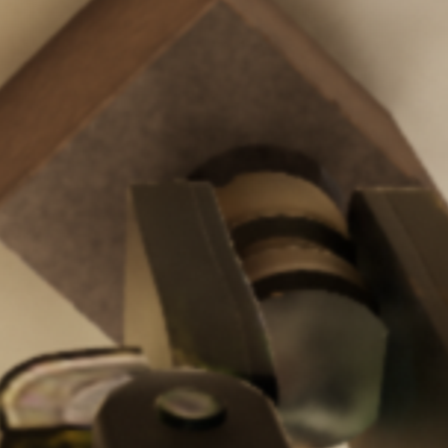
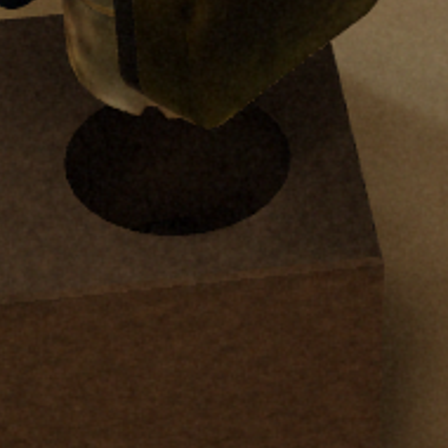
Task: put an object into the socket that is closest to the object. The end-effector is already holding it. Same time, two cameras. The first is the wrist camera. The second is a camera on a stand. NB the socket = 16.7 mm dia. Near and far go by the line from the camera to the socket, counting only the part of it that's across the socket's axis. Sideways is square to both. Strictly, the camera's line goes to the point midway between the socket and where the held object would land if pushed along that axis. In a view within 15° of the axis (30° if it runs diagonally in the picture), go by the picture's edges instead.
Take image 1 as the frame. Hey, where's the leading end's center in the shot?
x=258, y=246

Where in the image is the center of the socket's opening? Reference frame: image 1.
x=256, y=229

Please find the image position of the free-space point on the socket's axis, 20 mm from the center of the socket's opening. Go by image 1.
x=295, y=327

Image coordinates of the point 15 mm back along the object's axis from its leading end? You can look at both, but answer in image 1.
x=287, y=327

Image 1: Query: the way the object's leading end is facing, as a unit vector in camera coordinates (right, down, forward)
[-0.03, -0.32, 0.95]

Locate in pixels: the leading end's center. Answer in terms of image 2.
x=176, y=58

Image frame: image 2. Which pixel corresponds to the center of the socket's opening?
x=177, y=158

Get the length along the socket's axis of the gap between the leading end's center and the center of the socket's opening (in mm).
7.6

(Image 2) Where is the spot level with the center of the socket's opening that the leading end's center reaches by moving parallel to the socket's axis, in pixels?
x=181, y=140

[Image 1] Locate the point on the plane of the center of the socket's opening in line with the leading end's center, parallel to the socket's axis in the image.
x=245, y=211

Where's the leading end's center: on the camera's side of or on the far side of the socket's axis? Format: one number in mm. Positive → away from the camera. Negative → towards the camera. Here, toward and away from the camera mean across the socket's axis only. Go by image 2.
+2.0

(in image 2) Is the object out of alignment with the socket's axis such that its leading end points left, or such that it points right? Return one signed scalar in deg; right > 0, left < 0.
+1

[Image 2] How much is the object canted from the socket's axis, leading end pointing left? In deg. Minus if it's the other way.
-1
